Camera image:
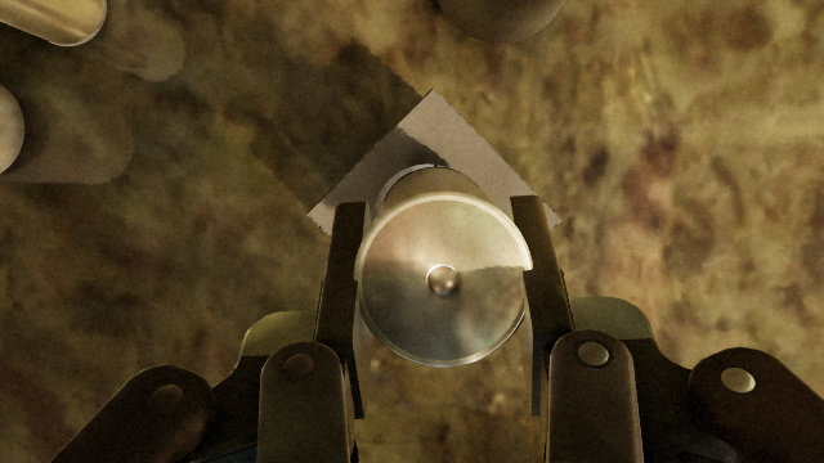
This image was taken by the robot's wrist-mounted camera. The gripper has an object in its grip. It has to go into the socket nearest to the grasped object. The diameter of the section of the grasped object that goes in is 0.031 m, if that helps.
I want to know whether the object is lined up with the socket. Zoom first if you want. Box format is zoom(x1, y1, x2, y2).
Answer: zoom(340, 120, 550, 330)
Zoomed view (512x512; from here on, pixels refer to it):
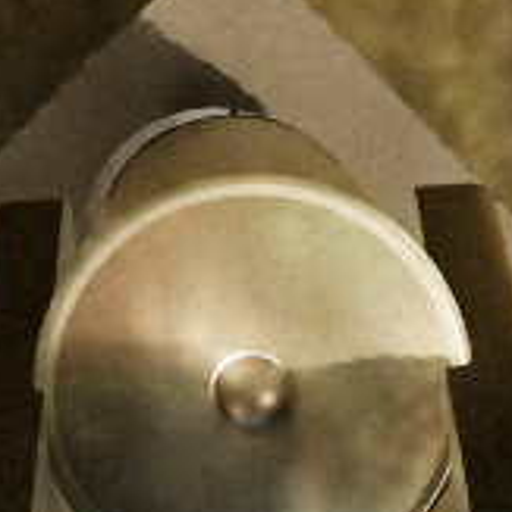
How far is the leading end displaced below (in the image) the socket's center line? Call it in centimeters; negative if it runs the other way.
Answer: 0.0
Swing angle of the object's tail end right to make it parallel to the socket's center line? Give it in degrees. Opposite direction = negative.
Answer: 0
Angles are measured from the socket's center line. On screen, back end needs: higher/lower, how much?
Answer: Higher, 5°
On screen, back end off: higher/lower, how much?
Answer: Lower, 5°
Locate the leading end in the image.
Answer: (233, 248)
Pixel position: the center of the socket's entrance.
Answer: (215, 243)
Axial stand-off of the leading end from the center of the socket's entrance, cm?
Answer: Hard to tell when looking along the axis: about 0.7 to 2.9 cm. A side view would help.
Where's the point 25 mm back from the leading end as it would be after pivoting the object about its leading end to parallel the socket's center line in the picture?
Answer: (235, 258)
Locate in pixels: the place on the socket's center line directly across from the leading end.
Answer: (214, 246)
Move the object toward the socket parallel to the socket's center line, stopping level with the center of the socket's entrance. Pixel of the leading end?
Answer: (232, 244)
